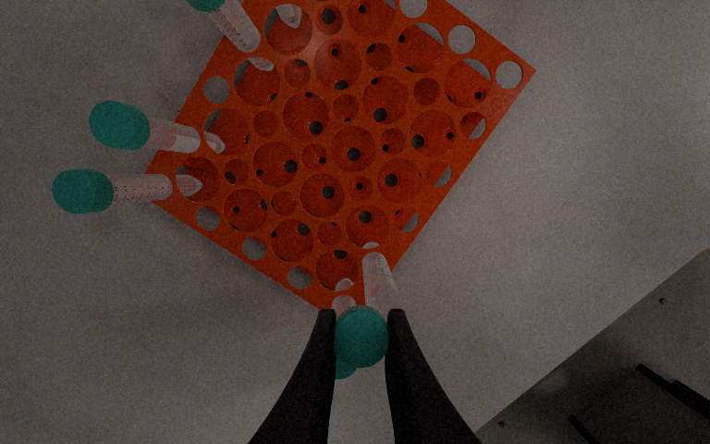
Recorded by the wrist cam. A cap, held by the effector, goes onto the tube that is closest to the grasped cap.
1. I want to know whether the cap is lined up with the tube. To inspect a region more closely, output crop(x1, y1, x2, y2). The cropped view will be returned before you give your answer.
crop(290, 230, 440, 380)
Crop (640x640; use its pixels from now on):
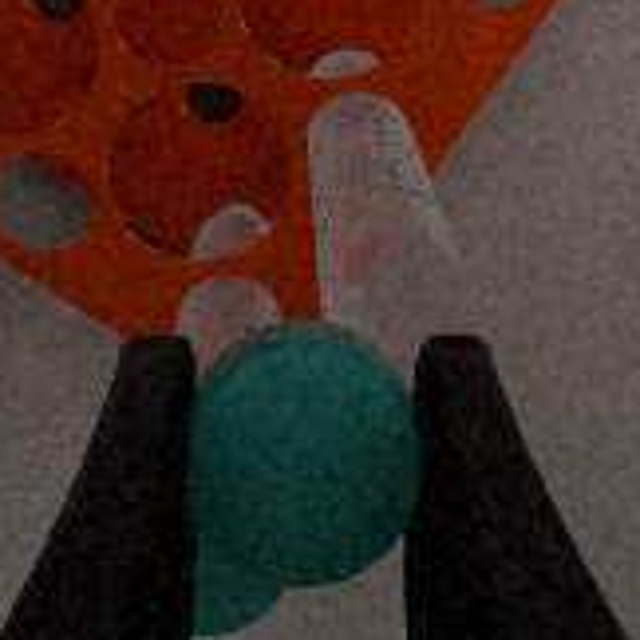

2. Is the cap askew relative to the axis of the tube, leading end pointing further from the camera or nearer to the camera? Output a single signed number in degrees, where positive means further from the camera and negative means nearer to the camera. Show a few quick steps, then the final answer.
If it were straight, the cap would be seen about 28° from end-on
It's seen about 12° from end-on
Its tail end leans 28 - 12 = 16° nearer to the camera, so its leading end points further from the camera
So: +16
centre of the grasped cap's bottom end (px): (302, 437)
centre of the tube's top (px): (395, 298)
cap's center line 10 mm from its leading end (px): (303, 462)
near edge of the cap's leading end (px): (288, 318)
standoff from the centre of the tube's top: 27.9 mm
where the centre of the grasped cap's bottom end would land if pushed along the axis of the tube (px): (298, 313)
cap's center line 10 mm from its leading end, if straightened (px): (303, 497)
